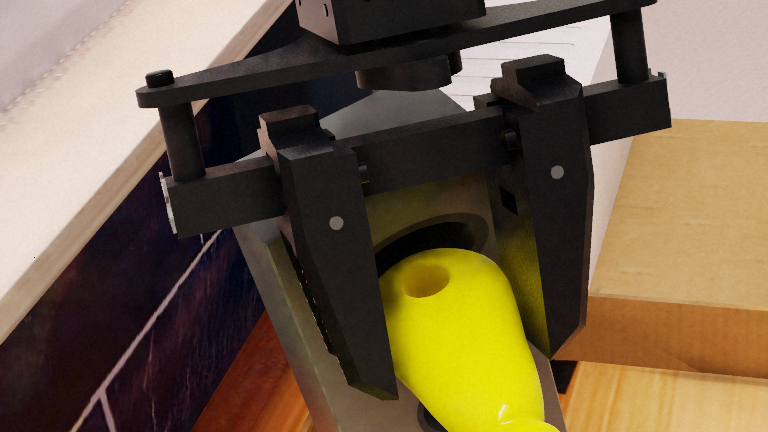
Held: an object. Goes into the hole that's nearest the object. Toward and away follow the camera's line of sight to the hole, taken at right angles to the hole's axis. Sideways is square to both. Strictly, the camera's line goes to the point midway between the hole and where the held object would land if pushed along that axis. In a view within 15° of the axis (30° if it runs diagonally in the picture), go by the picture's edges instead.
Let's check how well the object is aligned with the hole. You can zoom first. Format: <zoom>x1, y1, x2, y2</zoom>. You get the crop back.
<zoom>300, 72, 660, 432</zoom>
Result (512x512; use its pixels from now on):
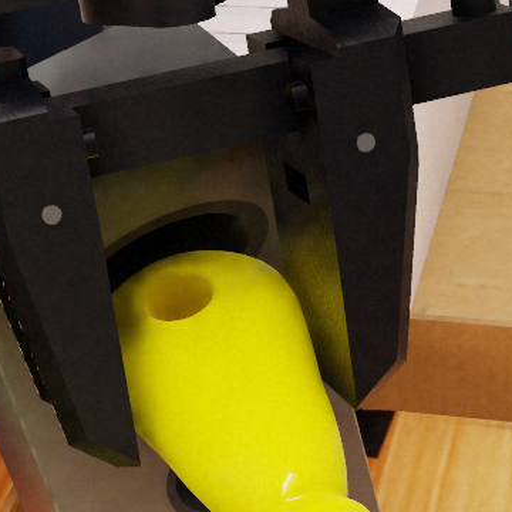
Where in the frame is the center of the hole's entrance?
(157, 276)
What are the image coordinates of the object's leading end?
(159, 272)
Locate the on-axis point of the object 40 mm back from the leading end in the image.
(263, 460)
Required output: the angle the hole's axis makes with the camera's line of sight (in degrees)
40°
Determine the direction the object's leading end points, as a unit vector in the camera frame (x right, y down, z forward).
[-0.35, -0.63, 0.70]
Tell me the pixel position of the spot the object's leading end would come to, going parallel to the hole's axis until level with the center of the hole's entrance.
(155, 267)
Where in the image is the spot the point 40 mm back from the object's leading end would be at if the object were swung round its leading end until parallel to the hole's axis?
(288, 409)
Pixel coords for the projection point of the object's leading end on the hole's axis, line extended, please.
(161, 281)
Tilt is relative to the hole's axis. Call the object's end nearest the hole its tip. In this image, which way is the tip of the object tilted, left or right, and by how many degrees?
Right, 11 degrees
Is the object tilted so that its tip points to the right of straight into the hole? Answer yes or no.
yes
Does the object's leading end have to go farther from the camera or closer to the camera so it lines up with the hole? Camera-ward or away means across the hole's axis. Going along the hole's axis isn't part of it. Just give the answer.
Farther
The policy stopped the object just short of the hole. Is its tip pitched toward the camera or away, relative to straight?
Its tip is pitched toward the camera.
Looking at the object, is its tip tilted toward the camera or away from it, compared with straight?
toward
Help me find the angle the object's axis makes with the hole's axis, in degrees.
13°
